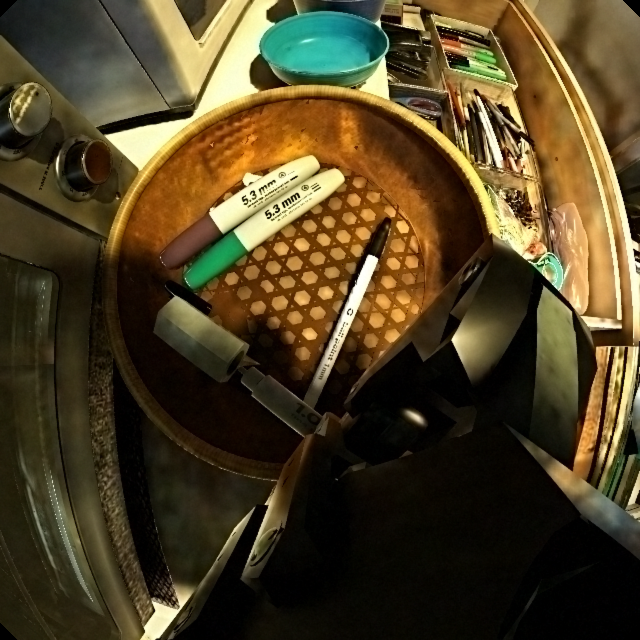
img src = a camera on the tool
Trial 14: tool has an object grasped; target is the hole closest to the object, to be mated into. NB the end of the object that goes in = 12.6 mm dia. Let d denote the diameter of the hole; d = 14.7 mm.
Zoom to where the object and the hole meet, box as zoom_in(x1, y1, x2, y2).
zoom_in(210, 310, 360, 460)
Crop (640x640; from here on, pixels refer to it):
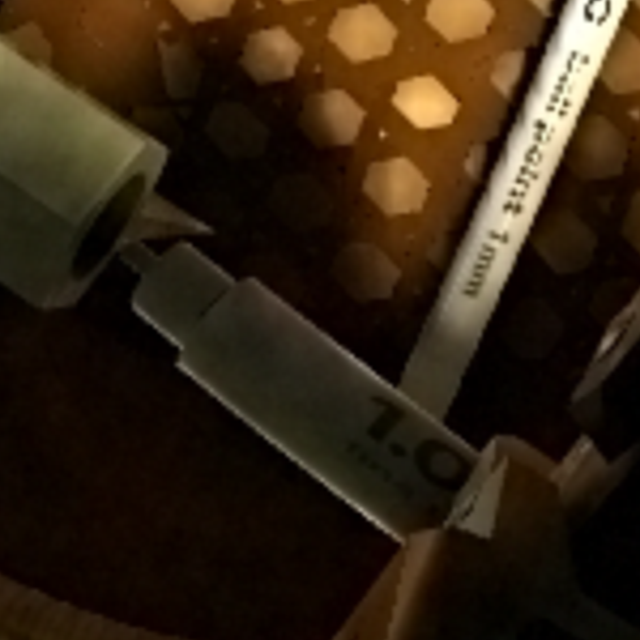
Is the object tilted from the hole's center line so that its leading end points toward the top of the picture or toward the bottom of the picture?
up
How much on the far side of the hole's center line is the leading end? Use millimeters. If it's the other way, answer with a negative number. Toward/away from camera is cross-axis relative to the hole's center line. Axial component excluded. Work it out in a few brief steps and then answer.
Leading end at [124, 244], hole at [107, 228]
Gap along the axis ≈ 3.0 mm
Pushed straight in, it lands at [101, 228]
Its miss has a component of 4.9 px to the near side
Scale that way ≈ 2.07 px/mm
Offset = 4.9 / 2.07 = 2.4 mm
So: -2.4
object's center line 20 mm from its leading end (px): [263, 363]
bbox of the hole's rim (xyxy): [68, 171, 146, 283]
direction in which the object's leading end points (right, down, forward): [-0.79, -0.58, 0.22]
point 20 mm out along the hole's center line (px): [259, 329]
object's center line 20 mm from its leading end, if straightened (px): [279, 347]
